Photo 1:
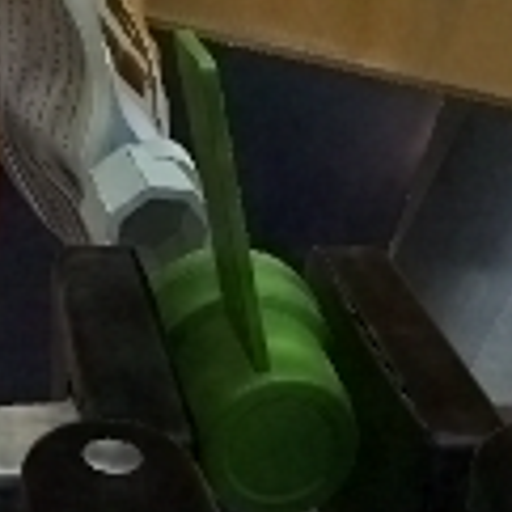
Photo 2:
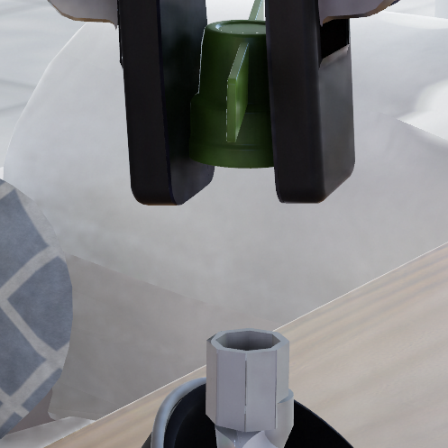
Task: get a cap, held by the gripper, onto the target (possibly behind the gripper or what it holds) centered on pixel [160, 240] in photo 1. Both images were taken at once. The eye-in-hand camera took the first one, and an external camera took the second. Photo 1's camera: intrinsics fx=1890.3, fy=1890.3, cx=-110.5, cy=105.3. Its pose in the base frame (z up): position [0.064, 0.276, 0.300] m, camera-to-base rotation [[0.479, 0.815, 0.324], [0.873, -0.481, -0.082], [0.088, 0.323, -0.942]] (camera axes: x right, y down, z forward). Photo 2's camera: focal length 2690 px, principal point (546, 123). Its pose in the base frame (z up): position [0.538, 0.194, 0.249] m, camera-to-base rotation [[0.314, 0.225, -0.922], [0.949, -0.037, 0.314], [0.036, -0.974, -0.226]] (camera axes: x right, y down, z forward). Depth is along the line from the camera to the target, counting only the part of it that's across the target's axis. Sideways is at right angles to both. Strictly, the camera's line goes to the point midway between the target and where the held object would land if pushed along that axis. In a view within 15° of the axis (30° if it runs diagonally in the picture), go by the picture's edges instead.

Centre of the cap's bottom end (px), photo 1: (217, 338)
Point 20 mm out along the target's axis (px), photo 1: (208, 324)
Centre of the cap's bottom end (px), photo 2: (245, 155)
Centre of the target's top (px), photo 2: (248, 340)
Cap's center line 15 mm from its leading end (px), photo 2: (247, 59)
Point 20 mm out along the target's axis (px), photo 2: (249, 213)
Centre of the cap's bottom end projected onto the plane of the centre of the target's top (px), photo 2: (243, 334)
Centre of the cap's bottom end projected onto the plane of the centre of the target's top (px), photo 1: (148, 217)
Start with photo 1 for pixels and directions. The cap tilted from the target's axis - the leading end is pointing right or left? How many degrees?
0 degrees
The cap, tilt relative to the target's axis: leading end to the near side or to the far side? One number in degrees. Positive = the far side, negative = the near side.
-1
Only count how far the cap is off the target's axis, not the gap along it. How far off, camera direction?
3.0 mm too close to the camera.
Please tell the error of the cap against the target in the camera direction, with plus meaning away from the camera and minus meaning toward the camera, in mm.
-3.0 mm
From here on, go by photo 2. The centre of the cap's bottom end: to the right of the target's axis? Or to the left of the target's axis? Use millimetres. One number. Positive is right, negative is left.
-0.7
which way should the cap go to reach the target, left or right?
right
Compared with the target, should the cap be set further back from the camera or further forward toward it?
Further forward
